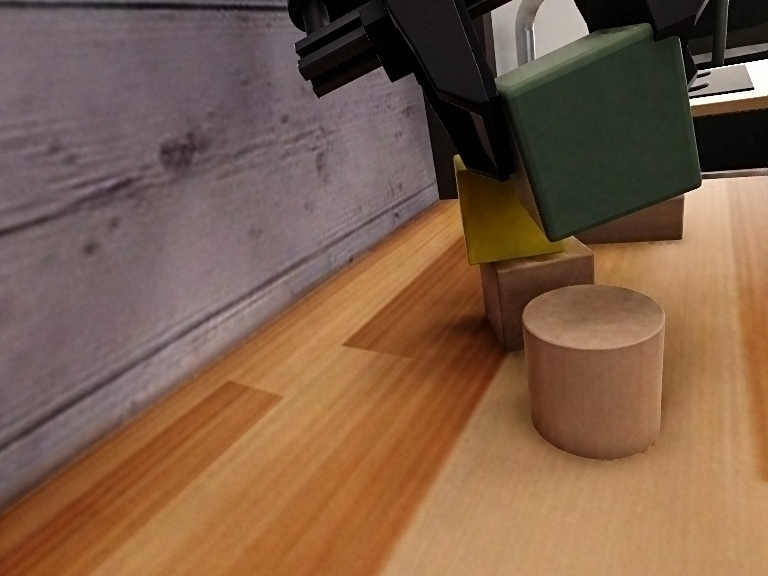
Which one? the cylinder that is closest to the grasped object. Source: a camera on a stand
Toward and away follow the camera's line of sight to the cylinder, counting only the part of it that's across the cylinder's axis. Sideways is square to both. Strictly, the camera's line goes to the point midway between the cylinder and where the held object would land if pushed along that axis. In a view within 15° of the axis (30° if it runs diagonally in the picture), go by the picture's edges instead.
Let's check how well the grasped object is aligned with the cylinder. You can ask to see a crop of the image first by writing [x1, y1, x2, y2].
[298, 0, 768, 470]
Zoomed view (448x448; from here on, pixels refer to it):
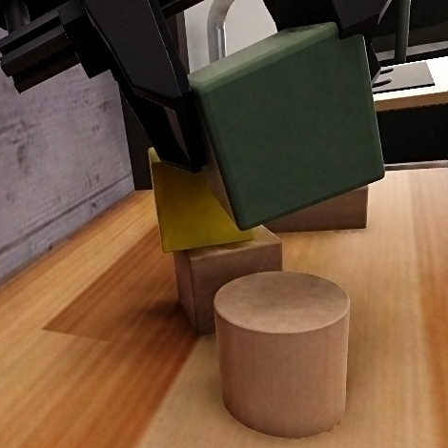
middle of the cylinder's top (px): (277, 297)
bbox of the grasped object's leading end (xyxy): [210, 149, 390, 233]
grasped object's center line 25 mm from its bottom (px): (253, 68)
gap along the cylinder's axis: 24.7 mm
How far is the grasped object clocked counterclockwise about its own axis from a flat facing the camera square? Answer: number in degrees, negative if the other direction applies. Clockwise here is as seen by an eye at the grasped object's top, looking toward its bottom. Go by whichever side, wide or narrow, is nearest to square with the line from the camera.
15
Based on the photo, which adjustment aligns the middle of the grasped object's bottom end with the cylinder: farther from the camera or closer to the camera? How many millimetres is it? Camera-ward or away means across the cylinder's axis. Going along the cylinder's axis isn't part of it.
closer, 3.8 mm
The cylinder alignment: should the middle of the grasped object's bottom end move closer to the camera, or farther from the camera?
closer
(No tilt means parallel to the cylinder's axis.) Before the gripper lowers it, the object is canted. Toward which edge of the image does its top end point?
Left
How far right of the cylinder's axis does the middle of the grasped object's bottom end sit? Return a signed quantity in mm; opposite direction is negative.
1.9
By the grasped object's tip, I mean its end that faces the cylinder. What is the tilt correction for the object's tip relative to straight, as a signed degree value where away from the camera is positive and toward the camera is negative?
-5°
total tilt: 13°
